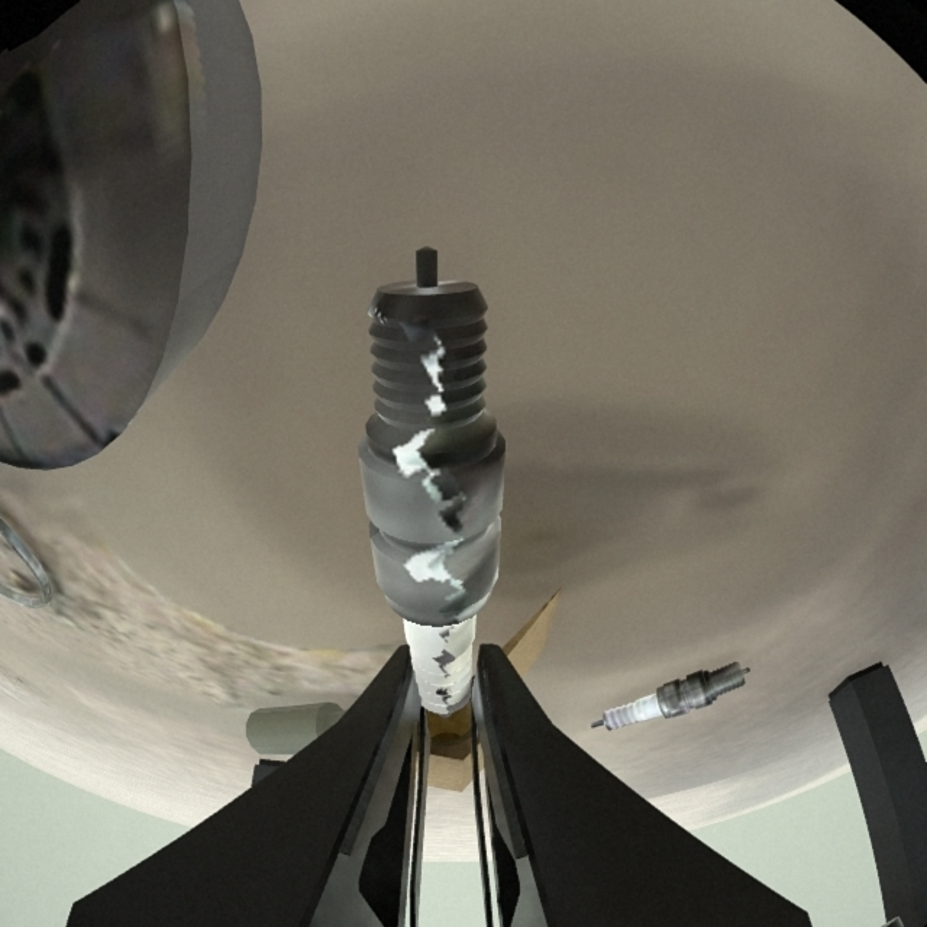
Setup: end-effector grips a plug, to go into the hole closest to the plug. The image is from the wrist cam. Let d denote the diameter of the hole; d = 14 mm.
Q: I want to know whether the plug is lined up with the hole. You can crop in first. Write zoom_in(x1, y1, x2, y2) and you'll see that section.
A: zoom_in(290, 560, 570, 840)
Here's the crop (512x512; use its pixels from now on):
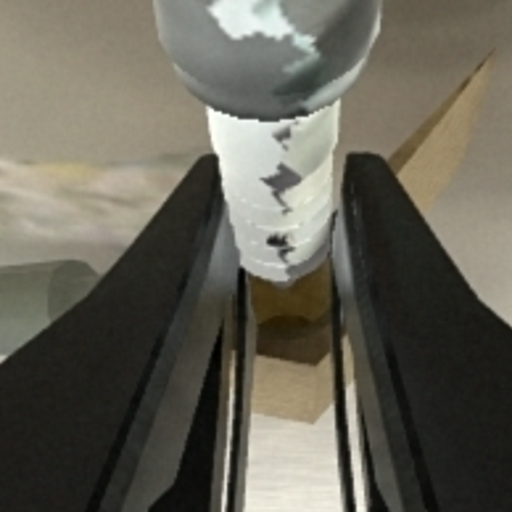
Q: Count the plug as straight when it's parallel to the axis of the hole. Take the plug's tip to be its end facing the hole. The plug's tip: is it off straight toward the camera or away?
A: Toward, by 10°.
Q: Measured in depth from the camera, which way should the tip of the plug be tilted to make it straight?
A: Away from the camera
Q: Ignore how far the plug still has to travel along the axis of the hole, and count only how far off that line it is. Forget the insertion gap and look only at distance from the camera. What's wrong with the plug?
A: Too close to the camera.
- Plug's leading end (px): (282, 277)
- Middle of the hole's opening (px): (284, 281)
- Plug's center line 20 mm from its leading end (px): (277, 181)
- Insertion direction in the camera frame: [-0.01, 0.77, 0.64]
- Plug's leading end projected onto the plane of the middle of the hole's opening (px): (285, 313)
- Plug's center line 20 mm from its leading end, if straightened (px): (279, 209)
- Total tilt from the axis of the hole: 10°
